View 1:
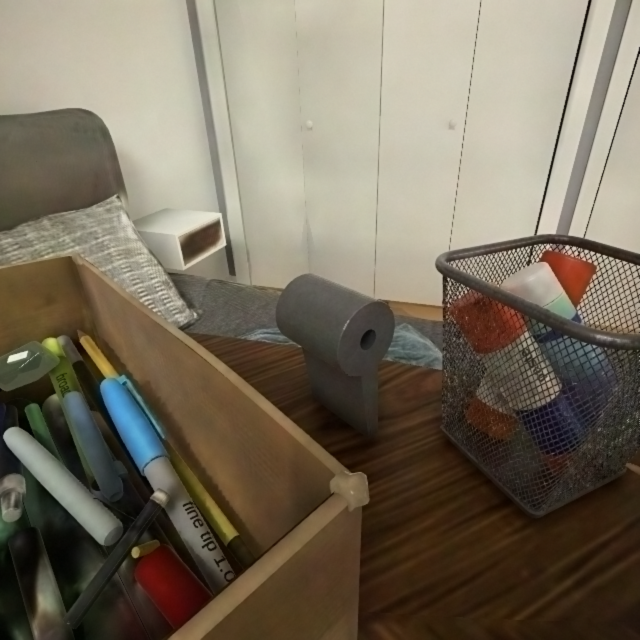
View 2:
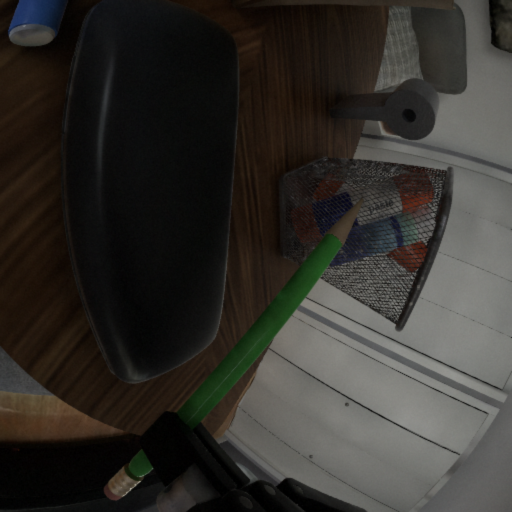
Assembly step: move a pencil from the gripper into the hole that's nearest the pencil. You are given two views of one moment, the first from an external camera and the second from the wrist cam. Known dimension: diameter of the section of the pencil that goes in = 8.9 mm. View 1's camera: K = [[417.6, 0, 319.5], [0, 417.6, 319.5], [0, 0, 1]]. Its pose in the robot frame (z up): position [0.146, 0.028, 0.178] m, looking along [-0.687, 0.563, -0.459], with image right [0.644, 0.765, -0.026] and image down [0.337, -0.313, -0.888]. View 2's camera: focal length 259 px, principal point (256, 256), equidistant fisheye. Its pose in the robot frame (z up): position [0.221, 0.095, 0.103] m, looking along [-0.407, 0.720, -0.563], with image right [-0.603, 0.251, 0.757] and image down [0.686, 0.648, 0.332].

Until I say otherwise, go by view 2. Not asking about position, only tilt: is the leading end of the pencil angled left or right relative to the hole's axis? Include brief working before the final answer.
Leading end at (362, 199)
50 mm back along its center line: (297, 288)
If it were straight, that would be at (306, 283)
The difference has a component of 7.6 px left
At about 2.77 px/mm, that's 7.6 / 2.77 = 2.7 mm
Its rear end leans asin(2.7 / 50) = 3° that way, so its leading end points right
Final answer: right
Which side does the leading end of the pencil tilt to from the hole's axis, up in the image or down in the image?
up
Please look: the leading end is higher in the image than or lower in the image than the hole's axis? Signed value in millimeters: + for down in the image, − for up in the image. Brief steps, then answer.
Leading end at (362, 199), hole at (408, 115)
Gap along the axis ≈ 114.4 mm
Pushed straight in, it lands at (409, 119)
Its miss has a component of 2.8 px down in the image
Scale that way ≈ 1.13 px/mm
Offset = 2.8 / 1.13 = 2.5 mm
Final answer: 2.5
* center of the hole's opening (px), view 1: (368, 339)
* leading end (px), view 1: (625, 463)
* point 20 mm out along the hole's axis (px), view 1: (398, 355)
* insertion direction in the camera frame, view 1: [-0.64, -0.34, 0.69]
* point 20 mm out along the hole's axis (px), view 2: (404, 123)
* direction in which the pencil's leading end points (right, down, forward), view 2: [0.63, -0.75, 0.20]
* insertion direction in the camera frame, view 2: [0.60, -0.69, 0.41]
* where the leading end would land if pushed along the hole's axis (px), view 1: (371, 337)
